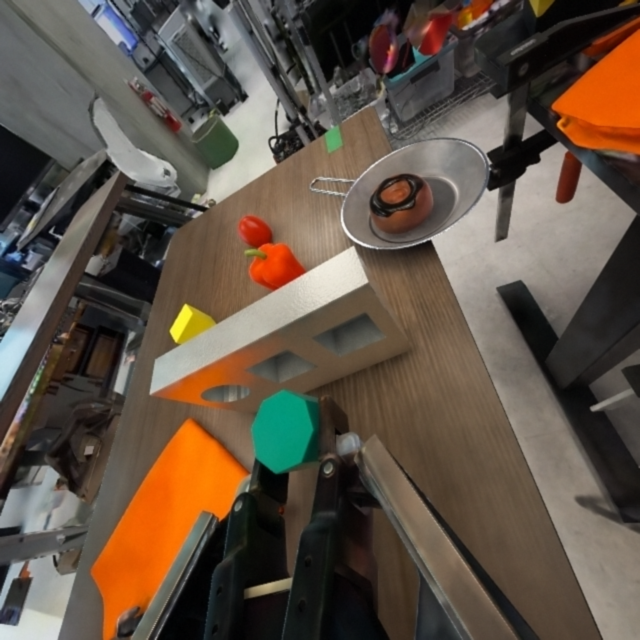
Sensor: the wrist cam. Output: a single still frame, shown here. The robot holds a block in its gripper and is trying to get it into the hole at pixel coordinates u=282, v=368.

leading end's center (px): [294, 399]
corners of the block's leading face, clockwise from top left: [260, 402], [285, 387], [323, 397], [301, 409]
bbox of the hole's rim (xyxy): [243, 349, 318, 383]
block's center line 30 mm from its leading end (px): [307, 452]
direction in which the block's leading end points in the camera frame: [-0.29, -0.78, 0.55]
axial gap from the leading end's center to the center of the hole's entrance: 30.8 mm
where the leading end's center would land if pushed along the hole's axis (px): [287, 354]
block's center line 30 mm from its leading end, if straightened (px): [302, 453]
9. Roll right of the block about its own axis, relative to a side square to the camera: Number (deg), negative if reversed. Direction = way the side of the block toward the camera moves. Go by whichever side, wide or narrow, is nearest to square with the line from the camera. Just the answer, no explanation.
-31
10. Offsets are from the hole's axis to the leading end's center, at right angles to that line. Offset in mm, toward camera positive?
20.2 mm
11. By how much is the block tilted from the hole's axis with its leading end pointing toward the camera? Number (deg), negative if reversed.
-1
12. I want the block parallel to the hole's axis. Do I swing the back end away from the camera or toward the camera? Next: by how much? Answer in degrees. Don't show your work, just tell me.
away, 1°
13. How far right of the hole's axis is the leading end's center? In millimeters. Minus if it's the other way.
4.6
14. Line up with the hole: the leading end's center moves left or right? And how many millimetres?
left, 4.6 mm
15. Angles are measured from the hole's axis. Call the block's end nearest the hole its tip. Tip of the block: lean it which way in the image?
Right
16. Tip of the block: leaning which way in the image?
Left
